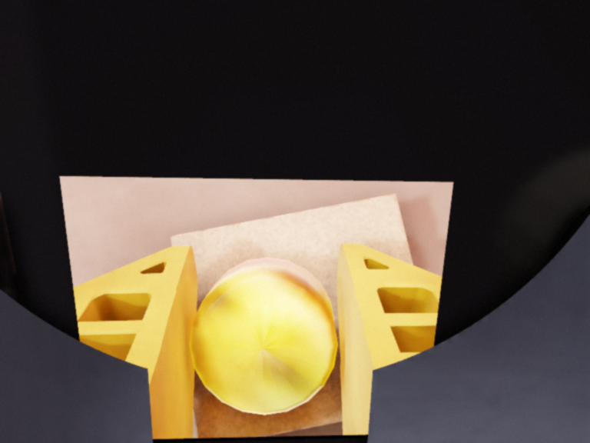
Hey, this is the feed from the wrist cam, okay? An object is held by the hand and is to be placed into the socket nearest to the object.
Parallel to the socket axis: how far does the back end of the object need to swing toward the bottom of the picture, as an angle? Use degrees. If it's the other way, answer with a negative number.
-20.4
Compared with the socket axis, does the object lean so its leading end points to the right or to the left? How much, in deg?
left, 0.5°
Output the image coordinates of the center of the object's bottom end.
[268, 321]
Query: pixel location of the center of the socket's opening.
[271, 321]
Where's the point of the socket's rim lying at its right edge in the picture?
[334, 321]
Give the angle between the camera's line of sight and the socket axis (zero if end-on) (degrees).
4.6°
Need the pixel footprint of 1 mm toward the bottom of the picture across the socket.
4.0
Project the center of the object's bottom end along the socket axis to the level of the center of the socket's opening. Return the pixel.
[270, 321]
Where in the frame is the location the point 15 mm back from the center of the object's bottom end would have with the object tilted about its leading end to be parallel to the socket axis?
[262, 319]
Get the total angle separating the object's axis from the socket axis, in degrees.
20.4°
